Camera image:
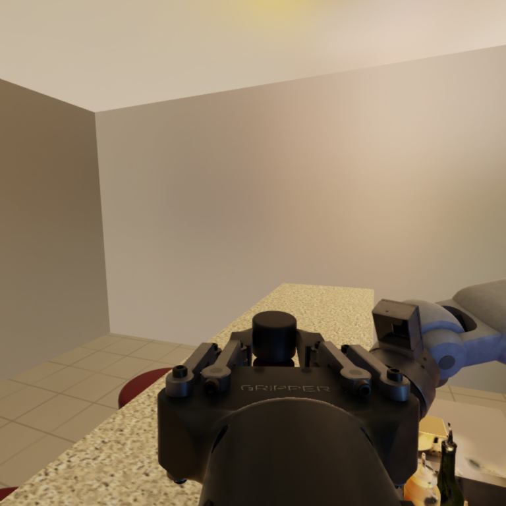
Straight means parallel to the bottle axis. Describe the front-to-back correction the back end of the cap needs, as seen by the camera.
Leaning away from the camera
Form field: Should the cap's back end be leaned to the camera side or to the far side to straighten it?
The back end should be leaned 5° to the far side.
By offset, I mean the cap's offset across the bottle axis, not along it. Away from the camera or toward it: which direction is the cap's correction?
Toward the camera.
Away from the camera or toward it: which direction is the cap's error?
Away from the camera.
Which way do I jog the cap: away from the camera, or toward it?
toward
